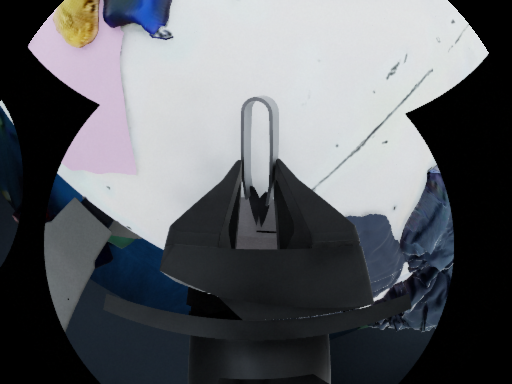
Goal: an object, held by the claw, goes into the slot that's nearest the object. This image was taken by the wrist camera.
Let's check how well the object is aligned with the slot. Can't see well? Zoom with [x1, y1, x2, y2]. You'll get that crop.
[210, 150, 310, 250]
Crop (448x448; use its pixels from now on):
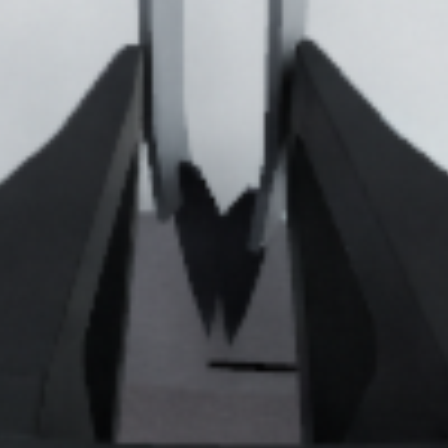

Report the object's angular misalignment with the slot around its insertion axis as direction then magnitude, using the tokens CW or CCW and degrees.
CW 27

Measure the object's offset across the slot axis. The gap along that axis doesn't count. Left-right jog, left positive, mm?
-7.3 mm

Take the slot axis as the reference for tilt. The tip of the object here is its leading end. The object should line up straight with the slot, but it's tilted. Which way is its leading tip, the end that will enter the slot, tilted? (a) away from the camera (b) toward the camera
a

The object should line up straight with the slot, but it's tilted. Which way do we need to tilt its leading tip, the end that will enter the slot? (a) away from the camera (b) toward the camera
b

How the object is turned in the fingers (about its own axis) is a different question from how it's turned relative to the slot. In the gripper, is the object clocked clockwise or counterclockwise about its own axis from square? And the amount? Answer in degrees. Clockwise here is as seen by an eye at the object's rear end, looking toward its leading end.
clockwise, 33 degrees

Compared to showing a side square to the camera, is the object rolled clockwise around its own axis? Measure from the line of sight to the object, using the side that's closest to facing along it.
yes
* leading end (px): (218, 345)
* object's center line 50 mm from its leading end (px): (223, 125)
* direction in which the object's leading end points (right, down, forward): [0.00, 0.80, 0.59]
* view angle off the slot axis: 45 degrees
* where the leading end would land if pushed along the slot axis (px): (218, 366)
